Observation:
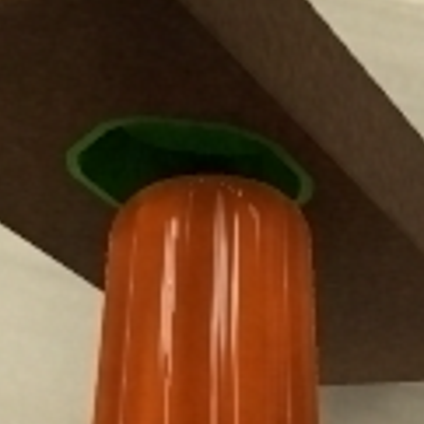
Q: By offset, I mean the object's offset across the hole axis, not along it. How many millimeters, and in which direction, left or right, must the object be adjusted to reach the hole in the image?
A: 4 mm, left

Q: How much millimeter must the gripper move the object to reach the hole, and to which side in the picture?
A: 4 mm to the left

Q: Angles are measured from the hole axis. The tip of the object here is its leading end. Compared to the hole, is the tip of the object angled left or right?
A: Left.
